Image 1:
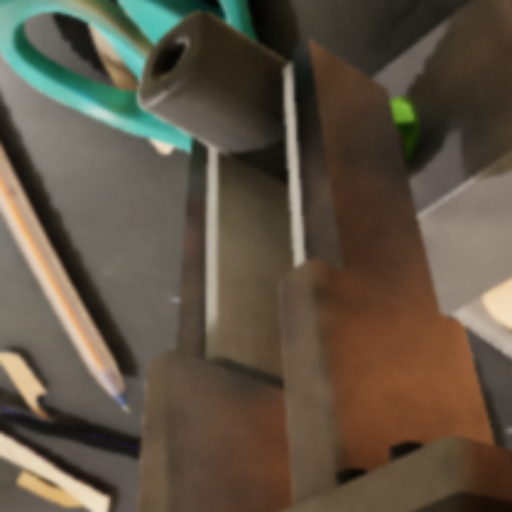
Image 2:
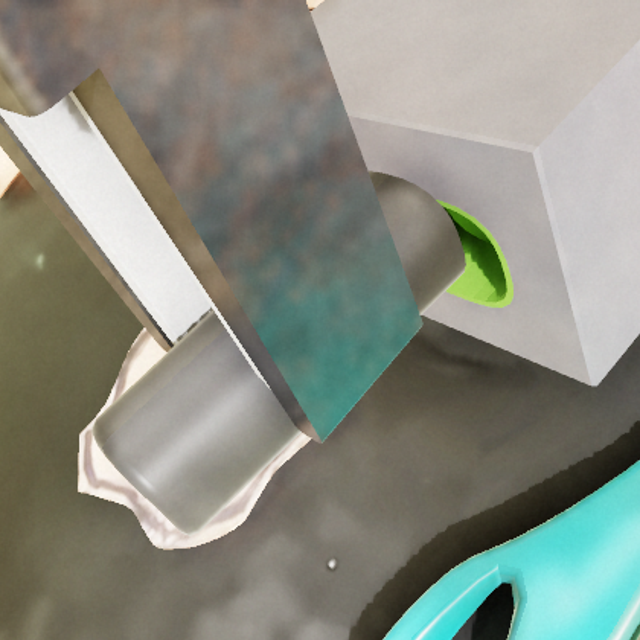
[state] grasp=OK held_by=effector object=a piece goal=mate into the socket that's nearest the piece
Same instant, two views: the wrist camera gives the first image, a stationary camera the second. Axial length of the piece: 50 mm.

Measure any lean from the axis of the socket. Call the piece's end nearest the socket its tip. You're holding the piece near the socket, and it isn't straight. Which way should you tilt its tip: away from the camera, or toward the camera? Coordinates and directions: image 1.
toward
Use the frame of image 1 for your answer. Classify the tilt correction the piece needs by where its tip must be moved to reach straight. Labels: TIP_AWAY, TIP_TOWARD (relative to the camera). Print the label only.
TIP_TOWARD
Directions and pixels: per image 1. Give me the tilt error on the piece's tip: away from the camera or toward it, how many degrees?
Away from the camera, 1.6°
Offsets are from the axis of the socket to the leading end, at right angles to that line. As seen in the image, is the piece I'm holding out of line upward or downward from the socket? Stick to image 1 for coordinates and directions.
downward
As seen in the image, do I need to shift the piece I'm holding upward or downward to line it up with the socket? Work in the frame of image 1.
upward
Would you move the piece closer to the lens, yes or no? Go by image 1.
No
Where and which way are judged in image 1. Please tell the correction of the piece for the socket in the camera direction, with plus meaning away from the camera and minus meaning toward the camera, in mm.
+7.2 mm
